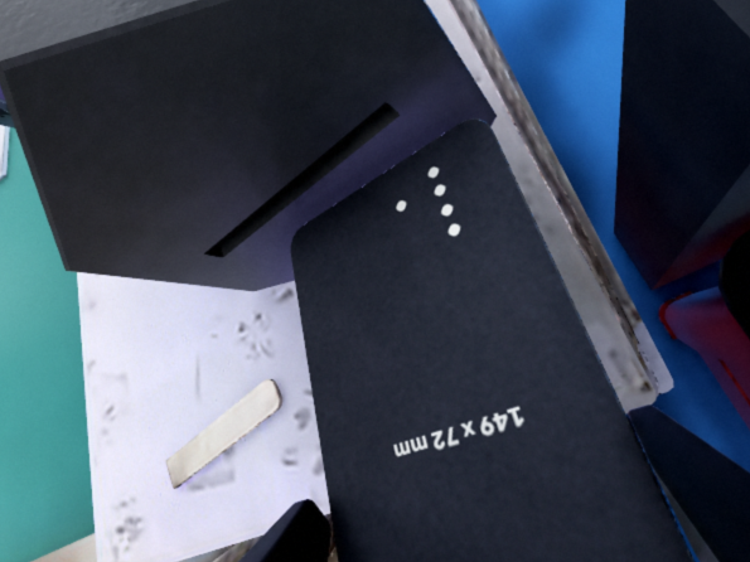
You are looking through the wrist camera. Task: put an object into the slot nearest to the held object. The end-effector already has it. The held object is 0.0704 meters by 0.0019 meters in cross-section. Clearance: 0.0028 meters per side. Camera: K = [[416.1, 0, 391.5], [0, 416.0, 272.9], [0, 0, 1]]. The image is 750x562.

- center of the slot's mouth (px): (292, 191)
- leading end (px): (374, 180)
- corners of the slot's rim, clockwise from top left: (203, 254), (386, 101), (400, 114), (222, 257)
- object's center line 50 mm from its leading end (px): (420, 342)
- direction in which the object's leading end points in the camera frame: [-0.24, -0.87, 0.43]
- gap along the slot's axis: 7.0 mm
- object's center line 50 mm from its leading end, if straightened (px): (445, 337)
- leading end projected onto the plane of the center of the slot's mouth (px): (366, 161)
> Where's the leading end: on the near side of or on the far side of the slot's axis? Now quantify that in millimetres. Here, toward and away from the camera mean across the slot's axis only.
near side, 0.3 mm
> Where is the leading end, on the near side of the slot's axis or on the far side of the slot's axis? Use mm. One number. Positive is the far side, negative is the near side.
-0.3
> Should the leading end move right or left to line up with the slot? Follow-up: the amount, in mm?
left, 23.4 mm
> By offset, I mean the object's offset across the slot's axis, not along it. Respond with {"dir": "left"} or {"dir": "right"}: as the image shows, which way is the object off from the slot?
{"dir": "right"}
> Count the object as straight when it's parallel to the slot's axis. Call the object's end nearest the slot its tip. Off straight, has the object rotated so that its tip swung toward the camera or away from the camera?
Away from the camera
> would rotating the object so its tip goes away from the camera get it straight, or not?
no
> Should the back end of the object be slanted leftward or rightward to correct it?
It should be slanted rightward.
